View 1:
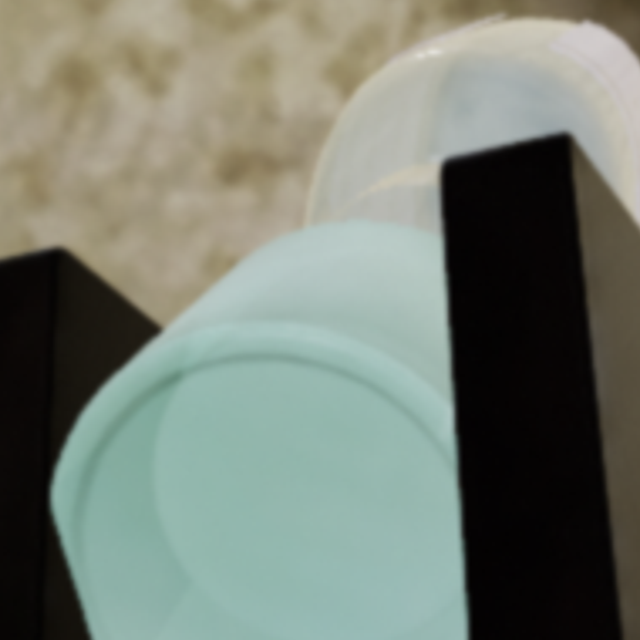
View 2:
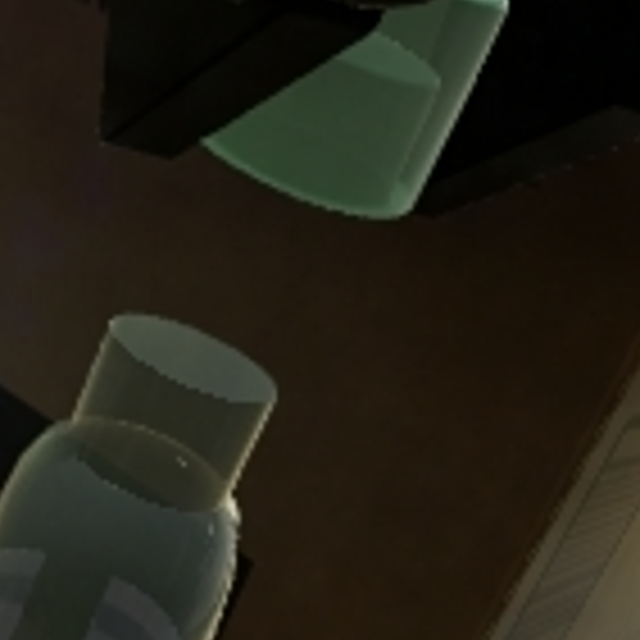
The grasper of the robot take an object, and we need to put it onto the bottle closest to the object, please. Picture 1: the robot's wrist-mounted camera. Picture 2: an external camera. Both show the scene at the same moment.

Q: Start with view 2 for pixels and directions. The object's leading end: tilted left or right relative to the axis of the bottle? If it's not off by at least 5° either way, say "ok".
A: ok
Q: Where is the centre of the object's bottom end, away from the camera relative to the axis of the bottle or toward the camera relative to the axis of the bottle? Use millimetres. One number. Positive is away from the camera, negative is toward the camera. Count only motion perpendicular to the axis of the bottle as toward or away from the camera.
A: -1.1
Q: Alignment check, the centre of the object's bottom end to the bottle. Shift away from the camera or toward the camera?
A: Away
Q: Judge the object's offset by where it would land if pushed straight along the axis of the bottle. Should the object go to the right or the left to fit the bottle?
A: It should go to the left.
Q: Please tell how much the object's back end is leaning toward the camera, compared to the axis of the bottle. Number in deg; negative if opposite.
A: 8
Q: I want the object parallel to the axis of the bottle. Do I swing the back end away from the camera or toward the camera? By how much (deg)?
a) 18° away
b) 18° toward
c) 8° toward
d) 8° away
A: d
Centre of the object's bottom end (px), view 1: [372, 411]
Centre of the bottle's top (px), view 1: [417, 314]
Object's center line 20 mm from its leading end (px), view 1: [278, 554]
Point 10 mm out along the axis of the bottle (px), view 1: [393, 343]
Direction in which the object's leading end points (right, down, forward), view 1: [0.13, -0.16, 0.98]
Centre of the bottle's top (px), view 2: [194, 357]
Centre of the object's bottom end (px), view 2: [297, 158]
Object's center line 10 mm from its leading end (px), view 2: [338, 58]
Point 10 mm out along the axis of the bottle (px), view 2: [233, 270]
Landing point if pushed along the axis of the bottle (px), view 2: [204, 365]
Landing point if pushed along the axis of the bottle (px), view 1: [430, 332]
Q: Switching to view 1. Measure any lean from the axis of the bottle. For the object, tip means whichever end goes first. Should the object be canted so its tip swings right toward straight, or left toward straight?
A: Left
